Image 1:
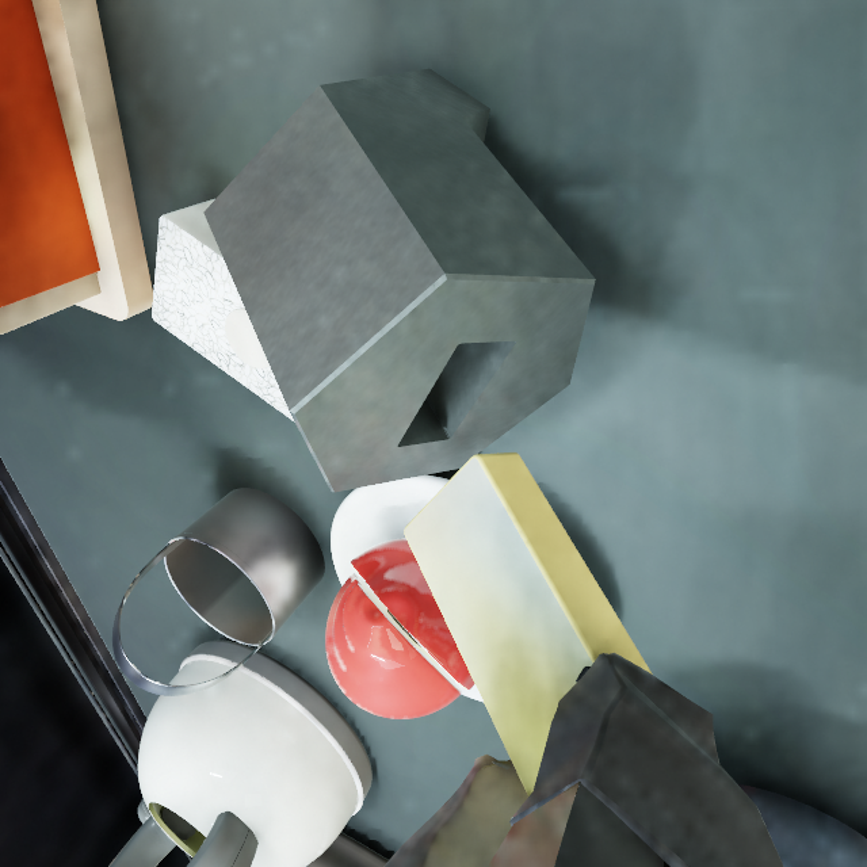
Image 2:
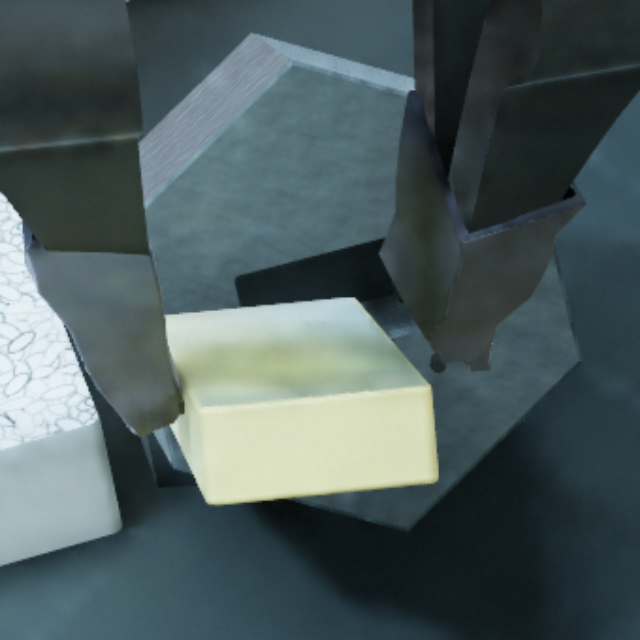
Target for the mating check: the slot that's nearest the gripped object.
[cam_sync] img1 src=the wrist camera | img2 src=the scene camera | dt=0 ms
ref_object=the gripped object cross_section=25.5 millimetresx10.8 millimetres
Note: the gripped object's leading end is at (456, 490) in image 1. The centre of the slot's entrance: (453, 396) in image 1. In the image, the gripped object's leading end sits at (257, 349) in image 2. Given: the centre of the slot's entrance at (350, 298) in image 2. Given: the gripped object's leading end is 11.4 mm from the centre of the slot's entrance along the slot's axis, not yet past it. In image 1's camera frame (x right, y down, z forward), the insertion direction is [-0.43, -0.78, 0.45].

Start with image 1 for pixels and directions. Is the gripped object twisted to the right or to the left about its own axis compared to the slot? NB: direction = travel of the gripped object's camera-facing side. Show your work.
Across its leading end, its midline runs from (421, 526) to (496, 449)
Matched to the slot, that would run from (429, 524) to (488, 450)
So it's rolled about 9° to the right
Answer: Right
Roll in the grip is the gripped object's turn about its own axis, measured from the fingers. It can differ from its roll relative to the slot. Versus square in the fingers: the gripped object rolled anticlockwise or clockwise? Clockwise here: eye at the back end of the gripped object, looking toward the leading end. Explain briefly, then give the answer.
Across its leading end, its midline runs from (421, 526) to (496, 449)
Square in the fingers, that would run from (423, 526) to (495, 449)
So it's rolled about 2° clockwise
Answer: Clockwise
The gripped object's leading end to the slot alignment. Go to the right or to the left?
Right
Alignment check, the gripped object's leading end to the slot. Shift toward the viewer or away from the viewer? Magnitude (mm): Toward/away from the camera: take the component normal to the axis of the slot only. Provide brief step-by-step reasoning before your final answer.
Leading end at (456, 490), slot at (453, 396)
Gap along the axis ≈ 11.4 mm
Pushed straight in, it lands at (430, 442)
Its miss has a component of 27.8 px away from the viewer
Scale that way ≈ 2.47 px/mm
Offset = 27.8 / 2.47 = 11.3 mm
Answer: 11.3 mm toward
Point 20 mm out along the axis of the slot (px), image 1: (508, 489)
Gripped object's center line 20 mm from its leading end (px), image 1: (508, 587)
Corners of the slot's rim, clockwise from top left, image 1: (458, 343), (517, 340), (450, 439), (396, 447)
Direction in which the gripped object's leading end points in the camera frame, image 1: [-0.43, -0.79, 0.44]
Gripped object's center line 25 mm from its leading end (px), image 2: (275, 378)
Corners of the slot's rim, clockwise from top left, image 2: (233, 277), (443, 222), (466, 318), (257, 373)
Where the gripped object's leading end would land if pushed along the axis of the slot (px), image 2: (247, 337)
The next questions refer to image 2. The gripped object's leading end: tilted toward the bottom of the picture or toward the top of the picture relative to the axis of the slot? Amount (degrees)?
0 degrees
